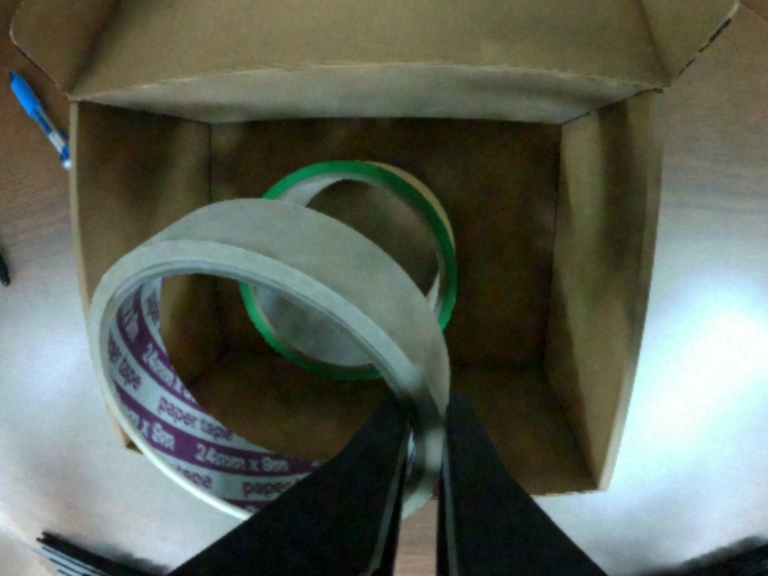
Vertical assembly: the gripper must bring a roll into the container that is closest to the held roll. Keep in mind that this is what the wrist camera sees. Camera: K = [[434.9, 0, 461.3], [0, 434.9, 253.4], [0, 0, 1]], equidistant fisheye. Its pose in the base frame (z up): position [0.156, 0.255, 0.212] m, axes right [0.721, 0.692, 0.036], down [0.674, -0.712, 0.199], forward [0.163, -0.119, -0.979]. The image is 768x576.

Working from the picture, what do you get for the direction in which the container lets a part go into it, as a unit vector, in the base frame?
[0.00, 0.00, -1.00]
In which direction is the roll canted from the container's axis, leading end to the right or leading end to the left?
Right
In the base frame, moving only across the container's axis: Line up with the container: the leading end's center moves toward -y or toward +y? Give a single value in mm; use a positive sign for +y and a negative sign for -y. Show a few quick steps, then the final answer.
Move to the right ≈ 7.7 mm, along [0.72, 0.69, 0.00]
Move toward the bottom of the picture ≈ -10.8 mm, along [0.69, -0.72, 0.00]
y: 7.7 × 0.69 + -10.8 × -0.72 = 13.1 mm
Answer: 13.1
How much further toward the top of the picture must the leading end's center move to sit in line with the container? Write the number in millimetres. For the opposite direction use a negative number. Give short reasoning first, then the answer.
Leading end at (279, 364), container at (316, 310)
Gap along the axis ≈ 13.3 mm
Pushed straight in, it lands at (295, 345)
Its miss has a component of 35.5 px toward the bottom of the picture
Scale that way ≈ 3.3 px/mm
Offset = 35.5 / 3.3 = 10.8 mm
Answer: 10.8
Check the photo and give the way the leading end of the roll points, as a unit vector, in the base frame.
[-0.12, 0.17, -0.98]
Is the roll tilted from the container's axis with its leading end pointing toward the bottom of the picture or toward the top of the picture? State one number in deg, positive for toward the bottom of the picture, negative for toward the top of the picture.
-12
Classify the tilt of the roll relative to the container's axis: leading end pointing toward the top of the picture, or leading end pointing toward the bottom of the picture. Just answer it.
Up
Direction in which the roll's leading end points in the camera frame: [0.00, -0.39, 0.92]
